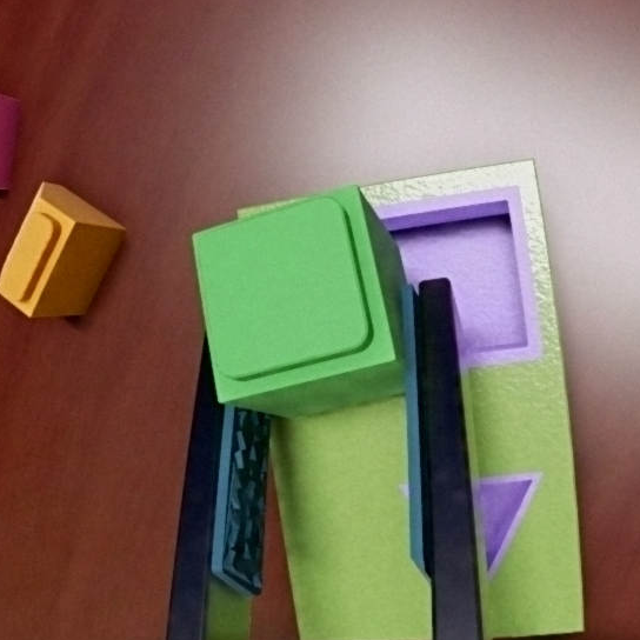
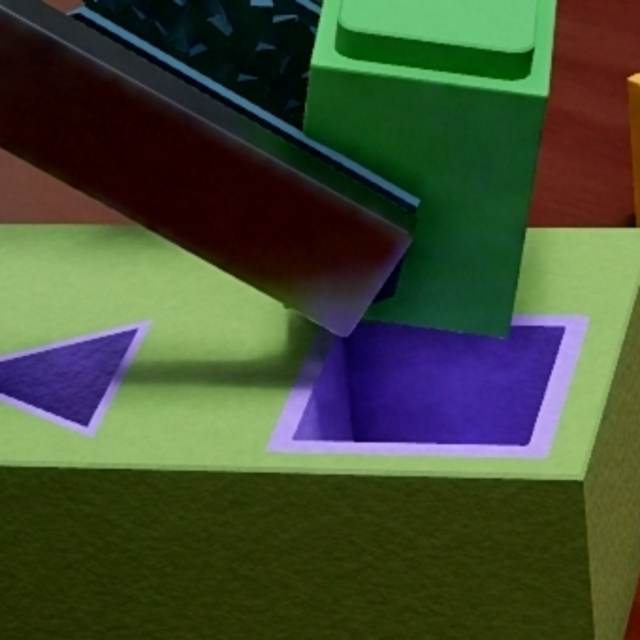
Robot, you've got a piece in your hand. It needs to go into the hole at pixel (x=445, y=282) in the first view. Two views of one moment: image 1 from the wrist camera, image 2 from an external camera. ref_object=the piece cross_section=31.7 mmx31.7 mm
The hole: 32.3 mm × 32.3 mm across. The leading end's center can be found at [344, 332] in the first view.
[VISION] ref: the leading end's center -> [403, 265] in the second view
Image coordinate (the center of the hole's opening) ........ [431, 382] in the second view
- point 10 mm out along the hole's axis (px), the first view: [440, 281]
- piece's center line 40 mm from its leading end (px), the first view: [283, 290]
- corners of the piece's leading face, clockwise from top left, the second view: [304, 194], [519, 224], [508, 339], [281, 308]
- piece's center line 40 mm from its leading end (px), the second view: [438, 14]
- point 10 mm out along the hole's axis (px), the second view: [425, 318]
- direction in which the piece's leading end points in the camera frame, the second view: [-0.09, 0.80, 0.59]
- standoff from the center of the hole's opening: 6 mm
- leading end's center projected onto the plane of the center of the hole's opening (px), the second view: [407, 301]
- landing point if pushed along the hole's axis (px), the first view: [351, 331]
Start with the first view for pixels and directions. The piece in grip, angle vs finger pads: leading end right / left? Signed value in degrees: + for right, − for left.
0.1
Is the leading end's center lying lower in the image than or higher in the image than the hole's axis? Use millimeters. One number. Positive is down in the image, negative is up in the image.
11
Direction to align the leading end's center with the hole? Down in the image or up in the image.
up
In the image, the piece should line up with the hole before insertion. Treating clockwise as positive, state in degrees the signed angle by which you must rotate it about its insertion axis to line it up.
+6.9°
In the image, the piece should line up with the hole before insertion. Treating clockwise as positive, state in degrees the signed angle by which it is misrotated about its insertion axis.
-6.9°
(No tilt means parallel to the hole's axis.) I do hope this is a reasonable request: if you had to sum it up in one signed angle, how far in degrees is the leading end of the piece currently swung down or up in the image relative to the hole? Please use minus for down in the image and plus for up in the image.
-12.4°
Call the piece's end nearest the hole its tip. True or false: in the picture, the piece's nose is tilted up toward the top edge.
False
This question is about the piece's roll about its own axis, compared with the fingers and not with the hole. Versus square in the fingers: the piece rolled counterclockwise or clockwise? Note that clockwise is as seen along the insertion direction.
counterclockwise
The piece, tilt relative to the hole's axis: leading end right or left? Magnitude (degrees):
right, 0.6°
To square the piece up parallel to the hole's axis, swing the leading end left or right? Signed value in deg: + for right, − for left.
-0.6
